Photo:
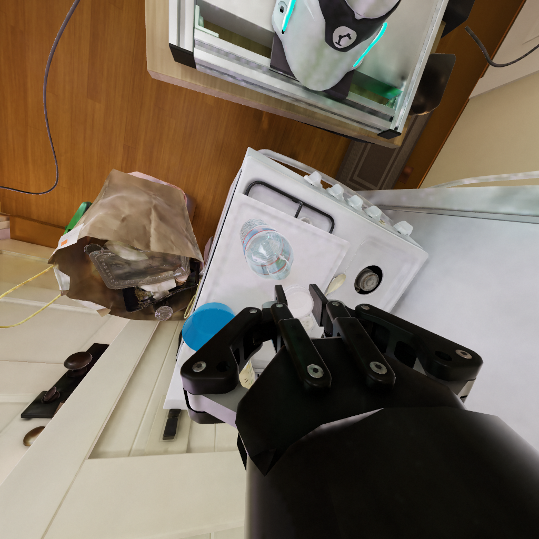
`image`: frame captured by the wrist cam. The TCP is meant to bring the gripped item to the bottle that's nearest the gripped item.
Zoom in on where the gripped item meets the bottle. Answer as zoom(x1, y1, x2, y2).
zoom(230, 220, 330, 320)
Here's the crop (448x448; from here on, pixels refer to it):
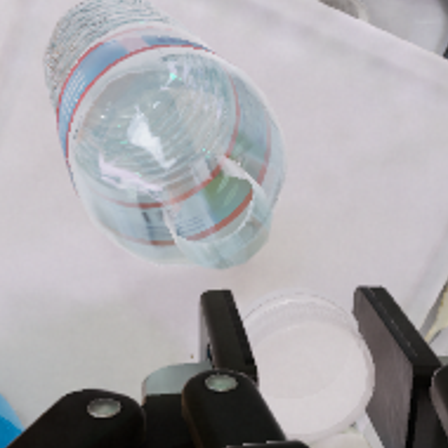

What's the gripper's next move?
Swing the gripped item's tail end 10° to the right and 4° toward the bottom of the picture, pivoting on its leading end. Shift the gripped item 5 mm to the left and 14 mm toward the top of the picture. Then slide it straight on.
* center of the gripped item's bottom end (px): (292, 348)
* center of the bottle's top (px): (224, 224)
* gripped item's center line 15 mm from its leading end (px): (307, 385)
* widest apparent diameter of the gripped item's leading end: 137 px
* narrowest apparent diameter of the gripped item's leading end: 121 px
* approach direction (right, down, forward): [-0.22, -0.37, 0.90]
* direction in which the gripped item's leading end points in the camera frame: [-0.05, -0.32, 0.95]
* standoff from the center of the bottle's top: 36 mm
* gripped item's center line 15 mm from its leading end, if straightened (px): (320, 389)
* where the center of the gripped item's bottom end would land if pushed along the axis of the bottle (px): (243, 275)
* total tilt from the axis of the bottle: 10°
